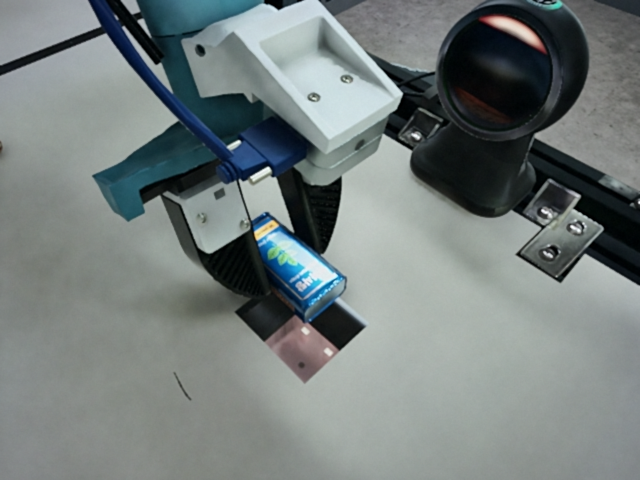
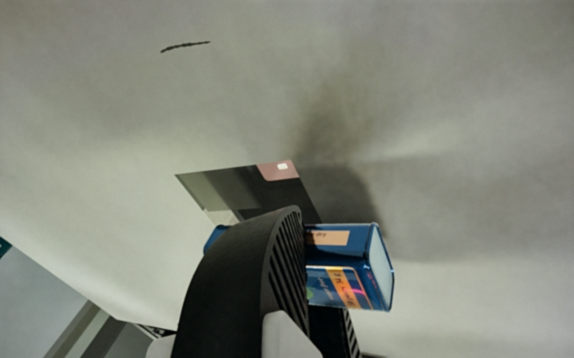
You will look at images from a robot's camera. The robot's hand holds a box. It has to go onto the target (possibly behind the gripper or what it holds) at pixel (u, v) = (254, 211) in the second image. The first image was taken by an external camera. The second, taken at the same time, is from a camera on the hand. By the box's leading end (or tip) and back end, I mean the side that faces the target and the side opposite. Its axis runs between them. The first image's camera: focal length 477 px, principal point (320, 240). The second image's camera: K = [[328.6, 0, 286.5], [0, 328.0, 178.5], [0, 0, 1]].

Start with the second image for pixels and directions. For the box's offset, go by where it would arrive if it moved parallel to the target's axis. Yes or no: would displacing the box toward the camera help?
No
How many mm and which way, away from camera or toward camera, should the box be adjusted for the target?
8.7 mm away from the camera.
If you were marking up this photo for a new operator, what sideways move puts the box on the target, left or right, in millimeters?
Left, 29.0 mm
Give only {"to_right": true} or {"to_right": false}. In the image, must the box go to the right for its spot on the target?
{"to_right": false}
